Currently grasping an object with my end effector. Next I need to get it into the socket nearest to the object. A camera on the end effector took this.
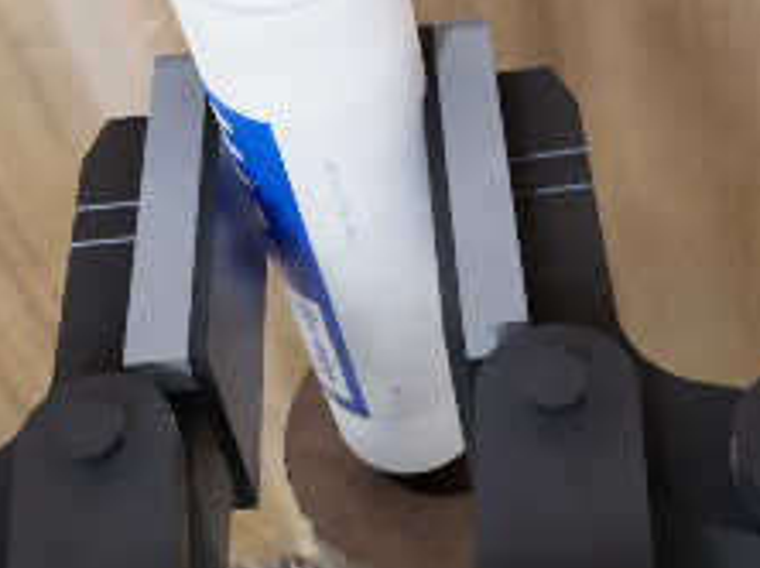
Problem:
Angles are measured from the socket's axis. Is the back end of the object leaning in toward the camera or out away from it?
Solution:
toward
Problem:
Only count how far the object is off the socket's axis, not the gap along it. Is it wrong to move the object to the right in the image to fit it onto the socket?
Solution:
No
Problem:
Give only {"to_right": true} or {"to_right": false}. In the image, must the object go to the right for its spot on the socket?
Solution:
{"to_right": true}
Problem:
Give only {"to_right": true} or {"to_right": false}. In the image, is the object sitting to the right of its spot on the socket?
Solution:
{"to_right": false}
